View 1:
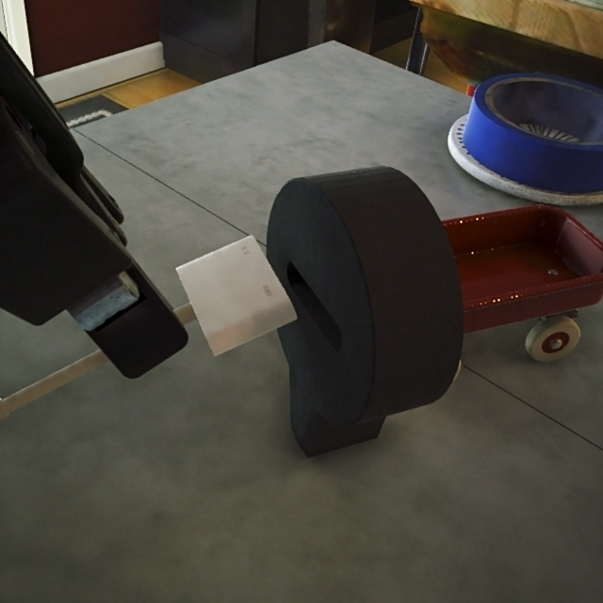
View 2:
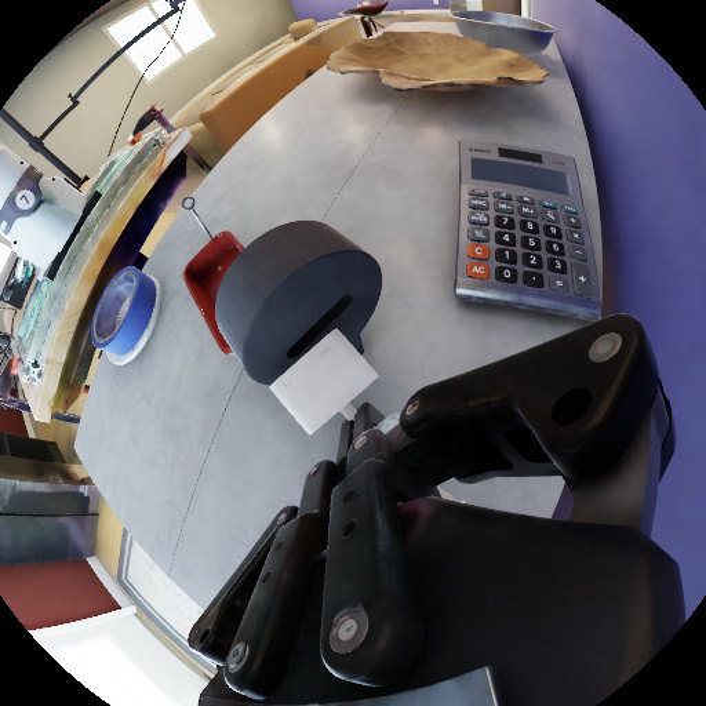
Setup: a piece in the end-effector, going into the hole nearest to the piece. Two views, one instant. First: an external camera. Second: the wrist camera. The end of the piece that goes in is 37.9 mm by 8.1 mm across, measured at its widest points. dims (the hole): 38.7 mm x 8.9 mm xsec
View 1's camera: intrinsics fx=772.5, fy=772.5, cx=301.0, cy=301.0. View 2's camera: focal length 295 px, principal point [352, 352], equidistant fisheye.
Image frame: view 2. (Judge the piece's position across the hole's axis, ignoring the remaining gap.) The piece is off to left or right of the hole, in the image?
Left
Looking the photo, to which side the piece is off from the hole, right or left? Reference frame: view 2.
Left
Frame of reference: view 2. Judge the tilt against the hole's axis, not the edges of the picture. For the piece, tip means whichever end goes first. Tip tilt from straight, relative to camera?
19° toward the camera.
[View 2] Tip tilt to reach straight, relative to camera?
19° away from the camera.
